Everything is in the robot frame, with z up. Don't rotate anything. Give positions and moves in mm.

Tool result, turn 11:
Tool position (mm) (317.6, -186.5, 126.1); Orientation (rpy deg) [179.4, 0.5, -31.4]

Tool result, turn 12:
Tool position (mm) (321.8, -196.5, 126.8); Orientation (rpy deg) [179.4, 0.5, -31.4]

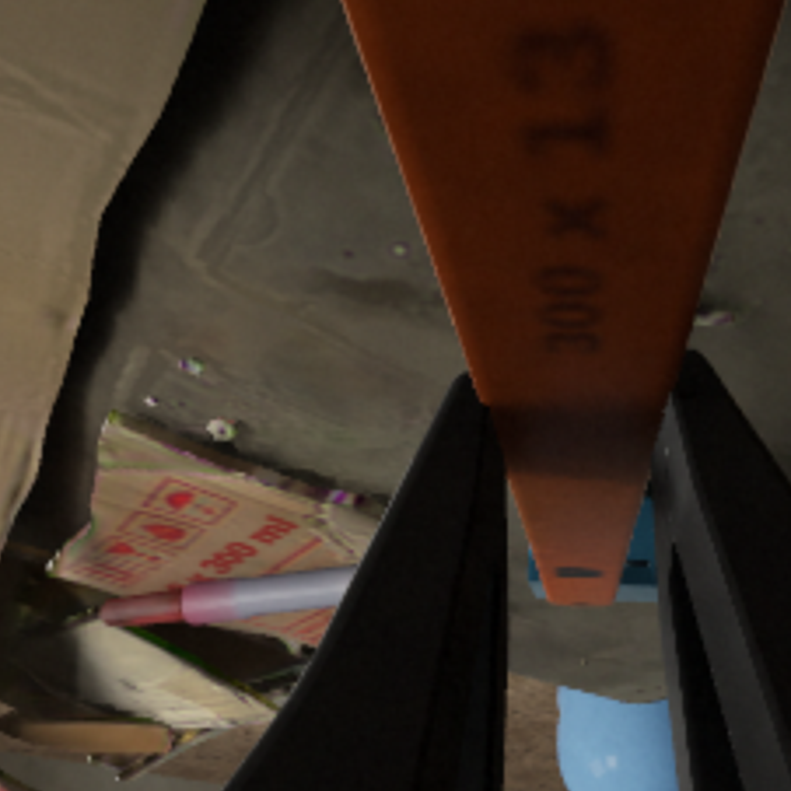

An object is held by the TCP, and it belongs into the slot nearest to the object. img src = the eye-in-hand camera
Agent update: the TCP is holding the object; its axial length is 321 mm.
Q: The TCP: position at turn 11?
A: (317.6, -186.5, 126.1)
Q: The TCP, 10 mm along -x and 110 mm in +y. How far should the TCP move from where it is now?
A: (-10.0, 110.0, 0.0)
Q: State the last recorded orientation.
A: [179.4, 0.5, -31.4]
